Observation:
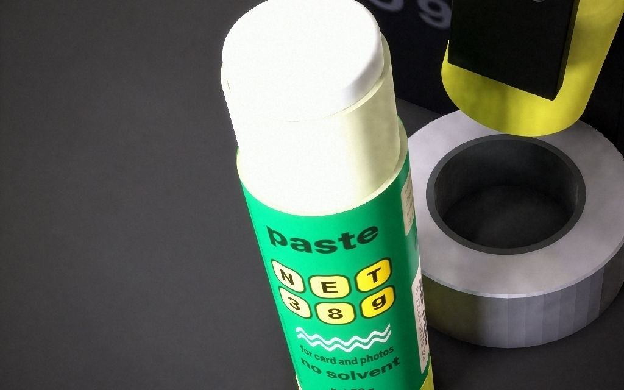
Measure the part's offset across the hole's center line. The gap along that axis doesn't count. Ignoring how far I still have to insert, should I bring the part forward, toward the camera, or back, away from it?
I should bring it back.
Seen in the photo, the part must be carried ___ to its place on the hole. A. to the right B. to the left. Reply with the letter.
B
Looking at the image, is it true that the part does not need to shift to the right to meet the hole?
Yes
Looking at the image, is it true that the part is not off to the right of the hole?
No
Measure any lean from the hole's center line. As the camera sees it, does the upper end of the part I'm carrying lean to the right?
Yes
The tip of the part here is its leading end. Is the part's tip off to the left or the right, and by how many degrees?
The left, 13°
